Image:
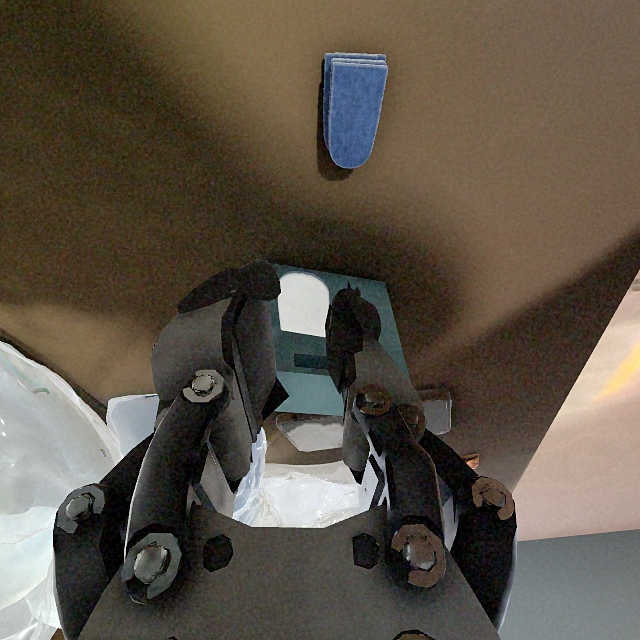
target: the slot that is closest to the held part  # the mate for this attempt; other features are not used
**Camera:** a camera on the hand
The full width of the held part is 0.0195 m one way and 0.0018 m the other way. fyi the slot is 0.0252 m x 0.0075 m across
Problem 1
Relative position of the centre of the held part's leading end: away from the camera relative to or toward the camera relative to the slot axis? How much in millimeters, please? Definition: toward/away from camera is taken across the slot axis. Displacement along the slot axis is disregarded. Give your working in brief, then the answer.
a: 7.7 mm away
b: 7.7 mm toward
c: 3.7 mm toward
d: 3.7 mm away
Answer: Leading end at [304, 332], slot at [320, 362]
Gap along the axis ≈ 24.5 mm
Pushed straight in, it lands at [292, 365]
Its miss has a component of 13.5 px toward the camera
Scale that way ≈ 1.75 px/mm
Offset = 13.5 / 1.75 = 7.7 mm
Answer: b

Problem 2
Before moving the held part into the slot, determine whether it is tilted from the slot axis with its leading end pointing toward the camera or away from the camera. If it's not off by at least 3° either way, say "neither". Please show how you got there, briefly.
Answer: Leading end at [304, 332]
30 mm back along its center line: [303, 286]
If it were straight, that would be at [324, 278]
The difference has a component of 12.5 px toward the camera
At about 1.93 px/mm, that's 12.5 / 1.93 = 6.5 mm
Its back end leans asin(6.5 / 30) = 13° that way, so its leading end points away from the camera
Answer: away

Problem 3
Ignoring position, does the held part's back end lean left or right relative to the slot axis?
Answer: left

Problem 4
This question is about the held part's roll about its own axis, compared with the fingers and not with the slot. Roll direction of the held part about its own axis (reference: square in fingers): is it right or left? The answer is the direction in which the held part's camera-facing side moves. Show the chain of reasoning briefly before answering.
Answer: Across its leading end, its midline runs from [281, 328] to [328, 336]
Square in the fingers, that would run from [280, 332] to [328, 332]
So it's rolled about 11° left
Answer: left

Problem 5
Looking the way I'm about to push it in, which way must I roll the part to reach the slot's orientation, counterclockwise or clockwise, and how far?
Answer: Counterclockwise, 12°.
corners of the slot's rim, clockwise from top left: [294, 353], [344, 358], [346, 371], [294, 366]
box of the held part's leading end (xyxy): [280, 326, 328, 338]
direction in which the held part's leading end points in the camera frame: [-0.02, 0.54, 0.84]
